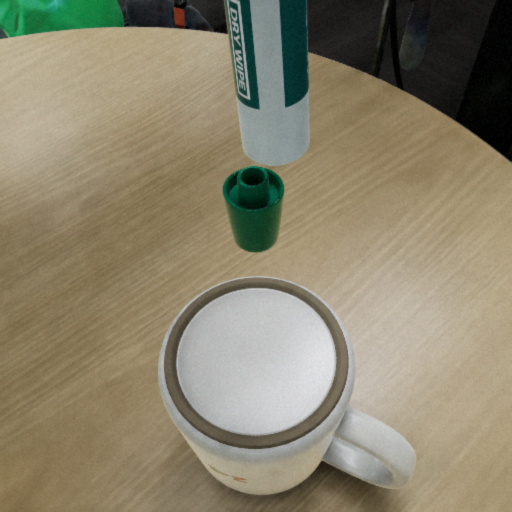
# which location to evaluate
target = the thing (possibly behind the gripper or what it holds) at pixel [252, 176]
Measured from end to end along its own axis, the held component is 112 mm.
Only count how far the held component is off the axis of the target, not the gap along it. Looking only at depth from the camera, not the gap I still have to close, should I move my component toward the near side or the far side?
Toward the far side.
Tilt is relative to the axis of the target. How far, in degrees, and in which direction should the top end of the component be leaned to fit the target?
3° to the right
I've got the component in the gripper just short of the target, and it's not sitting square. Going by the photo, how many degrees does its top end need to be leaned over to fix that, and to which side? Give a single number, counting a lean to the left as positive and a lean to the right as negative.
-3°
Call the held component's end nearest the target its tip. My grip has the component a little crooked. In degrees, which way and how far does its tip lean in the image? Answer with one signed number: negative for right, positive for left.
-3°
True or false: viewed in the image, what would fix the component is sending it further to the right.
False
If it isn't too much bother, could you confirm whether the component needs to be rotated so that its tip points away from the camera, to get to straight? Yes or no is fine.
Yes
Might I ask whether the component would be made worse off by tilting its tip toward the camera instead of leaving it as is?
Yes
